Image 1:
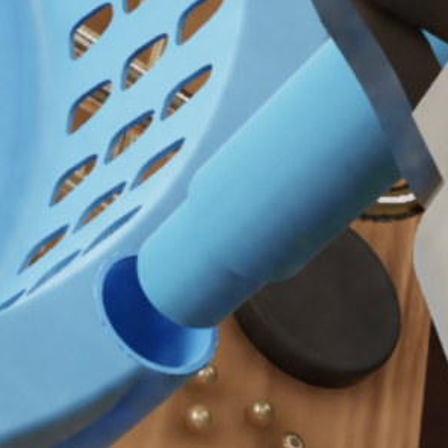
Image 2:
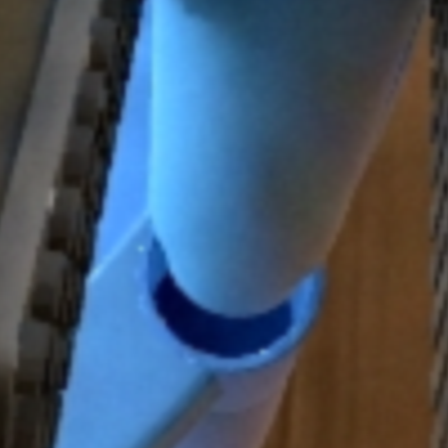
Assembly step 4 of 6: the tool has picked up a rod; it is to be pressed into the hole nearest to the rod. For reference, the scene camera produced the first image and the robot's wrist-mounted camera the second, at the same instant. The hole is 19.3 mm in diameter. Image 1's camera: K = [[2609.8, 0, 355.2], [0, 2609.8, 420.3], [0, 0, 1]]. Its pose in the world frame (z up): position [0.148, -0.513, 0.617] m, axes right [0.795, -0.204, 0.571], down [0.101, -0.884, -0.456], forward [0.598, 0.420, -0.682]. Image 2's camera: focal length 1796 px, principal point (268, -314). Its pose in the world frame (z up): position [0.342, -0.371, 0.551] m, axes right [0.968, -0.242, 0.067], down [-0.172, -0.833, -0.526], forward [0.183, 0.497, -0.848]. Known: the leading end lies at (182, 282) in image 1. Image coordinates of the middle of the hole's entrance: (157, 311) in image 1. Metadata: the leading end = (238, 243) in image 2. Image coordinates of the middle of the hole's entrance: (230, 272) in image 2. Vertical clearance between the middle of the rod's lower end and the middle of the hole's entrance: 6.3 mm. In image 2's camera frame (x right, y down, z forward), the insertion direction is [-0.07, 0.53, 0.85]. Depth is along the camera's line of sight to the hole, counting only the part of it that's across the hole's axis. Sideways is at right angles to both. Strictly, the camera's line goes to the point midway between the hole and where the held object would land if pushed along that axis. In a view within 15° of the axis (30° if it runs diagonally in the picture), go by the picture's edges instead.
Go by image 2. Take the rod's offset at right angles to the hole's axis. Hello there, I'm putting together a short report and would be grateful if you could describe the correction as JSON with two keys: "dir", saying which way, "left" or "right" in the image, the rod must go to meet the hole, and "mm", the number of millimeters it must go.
{"dir": "left", "mm": 1}

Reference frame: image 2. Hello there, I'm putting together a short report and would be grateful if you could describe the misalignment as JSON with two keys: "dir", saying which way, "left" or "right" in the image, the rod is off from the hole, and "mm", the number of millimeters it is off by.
{"dir": "right", "mm": 1}

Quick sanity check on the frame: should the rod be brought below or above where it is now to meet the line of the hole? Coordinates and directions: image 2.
Below
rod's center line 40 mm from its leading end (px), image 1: (328, 145)
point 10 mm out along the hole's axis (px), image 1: (191, 279)
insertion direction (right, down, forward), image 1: [-0.57, 0.46, 0.68]
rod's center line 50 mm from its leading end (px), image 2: (265, 102)
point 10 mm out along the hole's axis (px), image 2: (234, 251)
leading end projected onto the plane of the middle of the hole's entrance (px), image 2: (235, 257)
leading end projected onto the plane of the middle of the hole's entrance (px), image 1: (161, 302)
